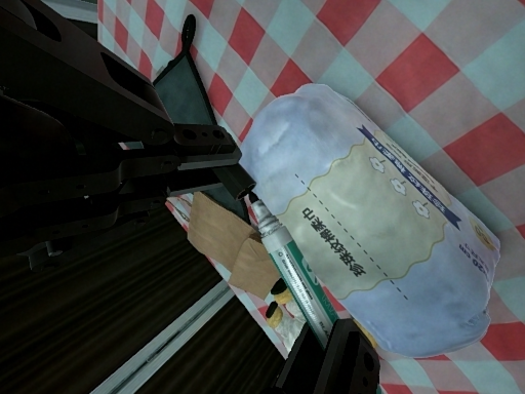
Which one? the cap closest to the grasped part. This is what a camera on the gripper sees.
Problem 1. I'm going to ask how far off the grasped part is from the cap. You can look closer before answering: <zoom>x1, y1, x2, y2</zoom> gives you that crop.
<zoom>190, 170, 300, 280</zoom>
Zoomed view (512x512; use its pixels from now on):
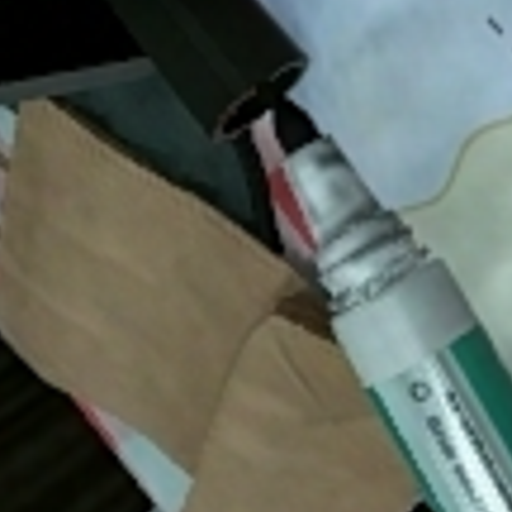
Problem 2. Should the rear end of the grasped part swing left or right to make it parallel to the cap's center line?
Right
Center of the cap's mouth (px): (262, 100)
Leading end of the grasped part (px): (275, 96)
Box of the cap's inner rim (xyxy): [222, 66, 300, 133]
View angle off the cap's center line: 78°
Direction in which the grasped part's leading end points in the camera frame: [-0.50, -0.85, 0.14]
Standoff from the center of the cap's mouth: 1.5 mm
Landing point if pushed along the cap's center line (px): (268, 87)
